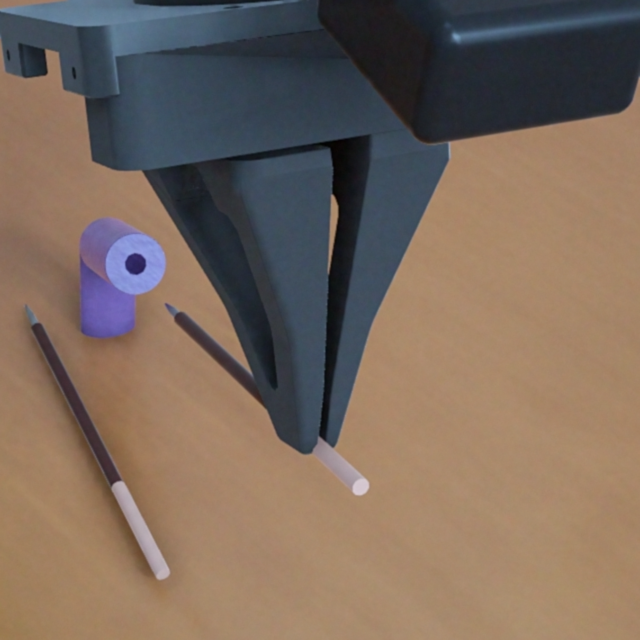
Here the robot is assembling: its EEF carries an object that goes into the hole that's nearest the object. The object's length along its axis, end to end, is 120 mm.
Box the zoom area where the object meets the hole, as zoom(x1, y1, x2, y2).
zoom(100, 220, 230, 350)
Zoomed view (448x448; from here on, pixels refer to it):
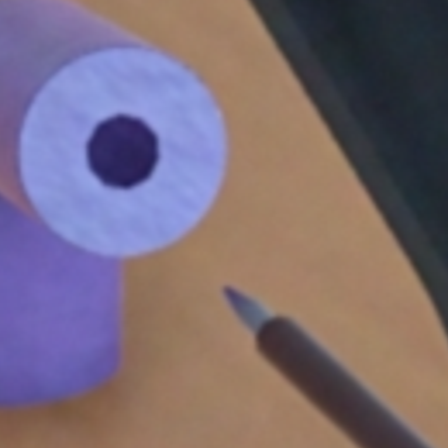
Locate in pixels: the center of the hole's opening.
(122, 151)
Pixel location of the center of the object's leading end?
(224, 288)
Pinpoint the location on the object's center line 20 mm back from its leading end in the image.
(316, 374)
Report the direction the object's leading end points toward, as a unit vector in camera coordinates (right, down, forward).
[-0.42, -0.33, 0.84]
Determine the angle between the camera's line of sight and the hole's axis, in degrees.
14°
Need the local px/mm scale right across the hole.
12.2
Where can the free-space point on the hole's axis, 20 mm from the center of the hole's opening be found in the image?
(174, 185)
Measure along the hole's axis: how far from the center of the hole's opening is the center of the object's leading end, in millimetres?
Hard to tell from nearly end-on: roughly 5 to 54 mm. A look from the side would settle it.
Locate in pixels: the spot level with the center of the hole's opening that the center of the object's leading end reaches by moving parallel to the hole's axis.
(178, 255)
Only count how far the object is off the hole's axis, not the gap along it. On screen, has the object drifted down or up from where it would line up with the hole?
Down
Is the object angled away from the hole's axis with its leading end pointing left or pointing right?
Left
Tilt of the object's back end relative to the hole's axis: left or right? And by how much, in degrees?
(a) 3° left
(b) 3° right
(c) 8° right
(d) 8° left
c
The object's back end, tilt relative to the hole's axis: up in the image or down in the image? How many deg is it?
Down, 11°
